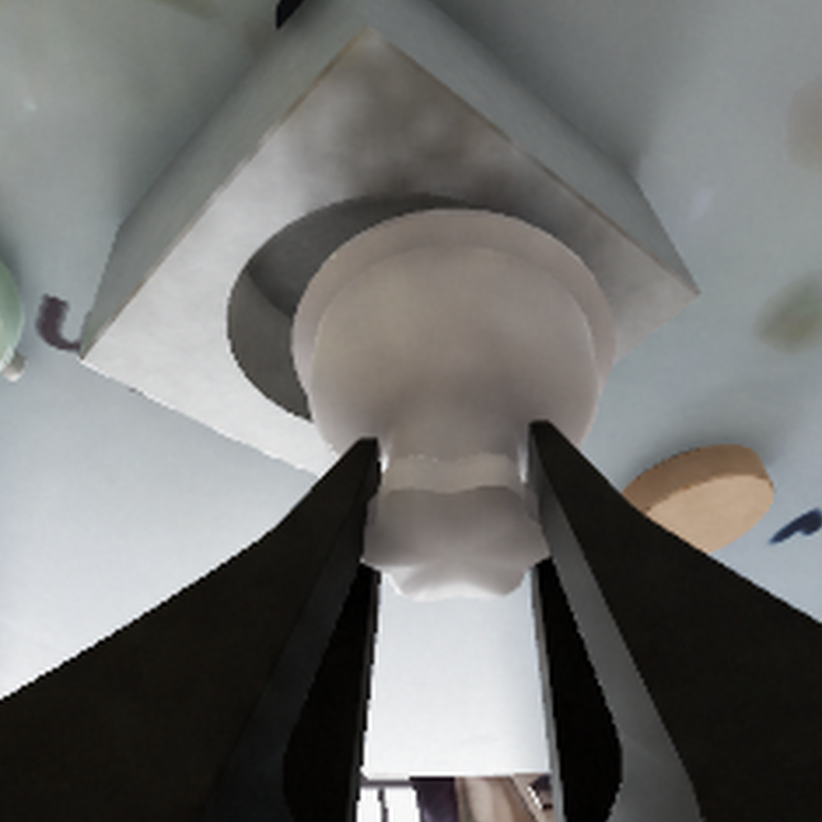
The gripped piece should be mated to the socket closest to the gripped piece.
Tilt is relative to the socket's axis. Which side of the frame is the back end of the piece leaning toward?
Left
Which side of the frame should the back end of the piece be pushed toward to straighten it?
Right
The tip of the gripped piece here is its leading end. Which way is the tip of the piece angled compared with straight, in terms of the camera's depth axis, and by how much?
Away from the camera, 9°
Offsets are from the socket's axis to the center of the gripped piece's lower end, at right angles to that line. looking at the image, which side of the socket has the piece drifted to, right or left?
right
